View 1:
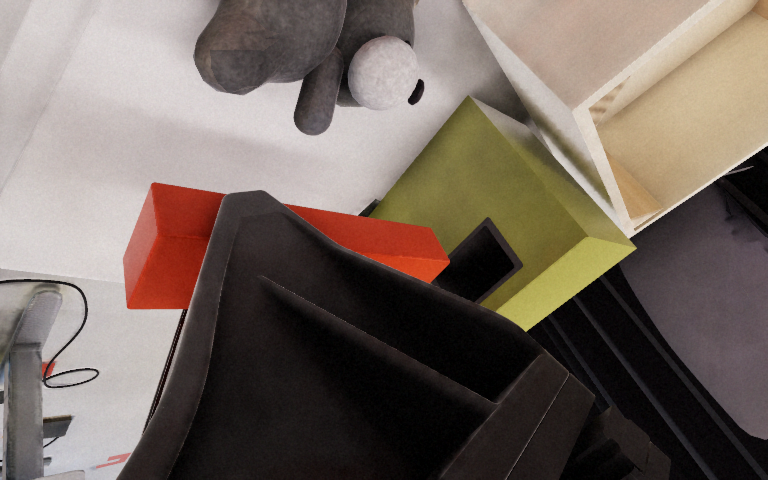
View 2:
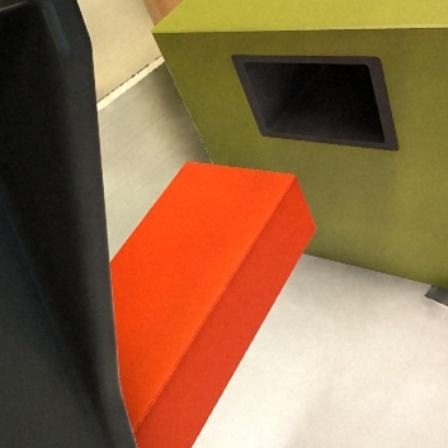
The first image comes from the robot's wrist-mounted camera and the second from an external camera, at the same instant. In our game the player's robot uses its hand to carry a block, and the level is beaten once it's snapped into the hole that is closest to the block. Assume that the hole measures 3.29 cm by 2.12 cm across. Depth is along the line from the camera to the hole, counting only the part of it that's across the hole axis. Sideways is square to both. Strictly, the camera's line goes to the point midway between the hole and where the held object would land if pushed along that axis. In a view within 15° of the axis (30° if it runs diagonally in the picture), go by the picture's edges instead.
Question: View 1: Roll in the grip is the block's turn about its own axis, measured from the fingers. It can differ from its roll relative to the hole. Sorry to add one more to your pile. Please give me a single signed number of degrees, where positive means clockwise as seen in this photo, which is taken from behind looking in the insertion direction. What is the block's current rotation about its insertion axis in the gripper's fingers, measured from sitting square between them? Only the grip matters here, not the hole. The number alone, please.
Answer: 7

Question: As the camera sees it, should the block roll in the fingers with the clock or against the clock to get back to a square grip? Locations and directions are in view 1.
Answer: against the clock

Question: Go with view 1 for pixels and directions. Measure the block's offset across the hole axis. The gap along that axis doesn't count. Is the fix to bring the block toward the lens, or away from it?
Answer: Toward the lens, 1.6 mm.

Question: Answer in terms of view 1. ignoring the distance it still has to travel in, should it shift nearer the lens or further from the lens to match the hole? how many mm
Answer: nearer the lens, 1.6 mm

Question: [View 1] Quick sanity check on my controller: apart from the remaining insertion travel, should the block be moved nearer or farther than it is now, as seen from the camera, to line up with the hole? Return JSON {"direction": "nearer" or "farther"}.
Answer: {"direction": "nearer"}

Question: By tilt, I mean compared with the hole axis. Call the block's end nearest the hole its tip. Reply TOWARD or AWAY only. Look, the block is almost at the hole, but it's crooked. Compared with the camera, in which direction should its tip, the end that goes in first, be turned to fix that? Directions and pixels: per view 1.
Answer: AWAY

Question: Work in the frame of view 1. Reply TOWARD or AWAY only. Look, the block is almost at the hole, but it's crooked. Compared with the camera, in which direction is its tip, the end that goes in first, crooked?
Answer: TOWARD
